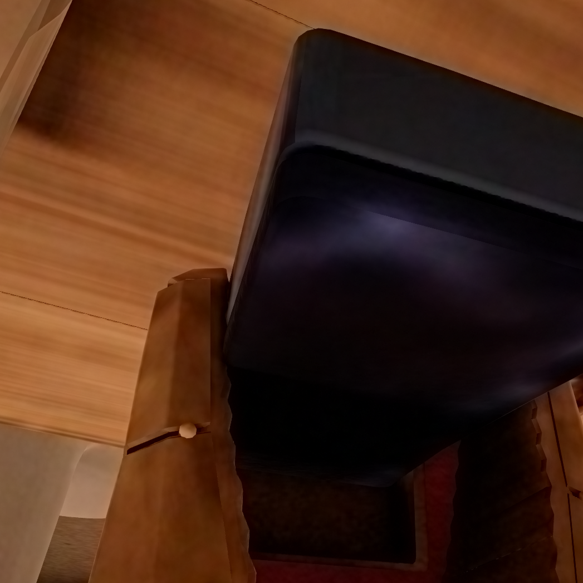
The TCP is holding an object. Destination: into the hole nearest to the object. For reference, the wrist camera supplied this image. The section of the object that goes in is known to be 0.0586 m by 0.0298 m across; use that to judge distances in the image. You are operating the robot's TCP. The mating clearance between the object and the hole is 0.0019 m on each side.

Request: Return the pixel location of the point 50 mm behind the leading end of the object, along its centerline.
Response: x=347, y=367

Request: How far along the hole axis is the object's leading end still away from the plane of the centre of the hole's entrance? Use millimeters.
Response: 7.4 mm

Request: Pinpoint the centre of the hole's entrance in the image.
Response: x=311, y=496

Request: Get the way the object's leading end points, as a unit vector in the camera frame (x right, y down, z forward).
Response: [-0.27, 0.44, 0.86]

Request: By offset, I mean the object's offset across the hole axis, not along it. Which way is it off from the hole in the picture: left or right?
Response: Left

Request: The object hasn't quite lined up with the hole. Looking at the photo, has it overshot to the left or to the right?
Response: It has overshot to the left.

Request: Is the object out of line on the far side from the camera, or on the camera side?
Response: On the far side from the camera, 15.7 mm.

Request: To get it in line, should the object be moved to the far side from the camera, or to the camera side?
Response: To the camera side, 15.7 mm.

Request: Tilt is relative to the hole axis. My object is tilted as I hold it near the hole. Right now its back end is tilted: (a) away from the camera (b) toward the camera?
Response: b

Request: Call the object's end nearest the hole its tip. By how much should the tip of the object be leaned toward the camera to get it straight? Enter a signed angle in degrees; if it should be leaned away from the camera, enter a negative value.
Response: 3°

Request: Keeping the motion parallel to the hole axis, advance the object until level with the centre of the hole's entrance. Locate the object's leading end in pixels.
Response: x=295, y=437

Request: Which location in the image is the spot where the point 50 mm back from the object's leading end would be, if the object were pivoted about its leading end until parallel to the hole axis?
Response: x=321, y=345

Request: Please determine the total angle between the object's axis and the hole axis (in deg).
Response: 9°
